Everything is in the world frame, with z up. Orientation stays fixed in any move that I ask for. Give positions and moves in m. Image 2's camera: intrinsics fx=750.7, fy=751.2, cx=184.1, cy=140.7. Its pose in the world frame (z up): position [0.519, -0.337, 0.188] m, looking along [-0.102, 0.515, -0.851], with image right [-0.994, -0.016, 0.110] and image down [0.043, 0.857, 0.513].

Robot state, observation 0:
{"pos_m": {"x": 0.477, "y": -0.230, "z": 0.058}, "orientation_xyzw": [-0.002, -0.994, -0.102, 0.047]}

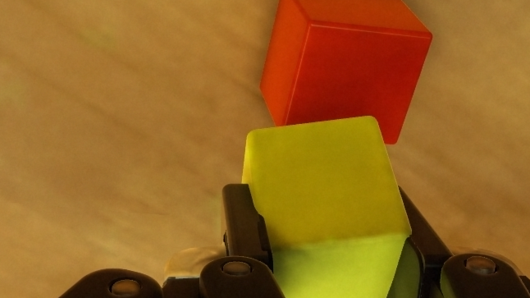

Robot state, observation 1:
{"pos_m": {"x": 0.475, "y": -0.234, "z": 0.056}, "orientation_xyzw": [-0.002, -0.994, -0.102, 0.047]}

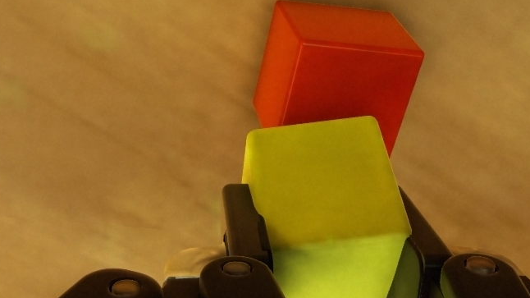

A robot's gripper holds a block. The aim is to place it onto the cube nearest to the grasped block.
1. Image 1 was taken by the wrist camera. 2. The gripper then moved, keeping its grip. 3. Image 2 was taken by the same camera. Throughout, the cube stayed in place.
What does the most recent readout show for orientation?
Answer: [-0.002, -0.994, -0.102, 0.047]

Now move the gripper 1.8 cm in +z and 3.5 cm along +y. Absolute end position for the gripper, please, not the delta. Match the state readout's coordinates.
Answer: {"x": 0.475, "y": -0.199, "z": 0.074}

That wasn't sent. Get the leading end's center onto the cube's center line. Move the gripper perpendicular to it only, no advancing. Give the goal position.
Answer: {"x": 0.459, "y": -0.239, "z": 0.056}

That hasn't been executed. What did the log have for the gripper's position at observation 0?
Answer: {"x": 0.477, "y": -0.230, "z": 0.058}
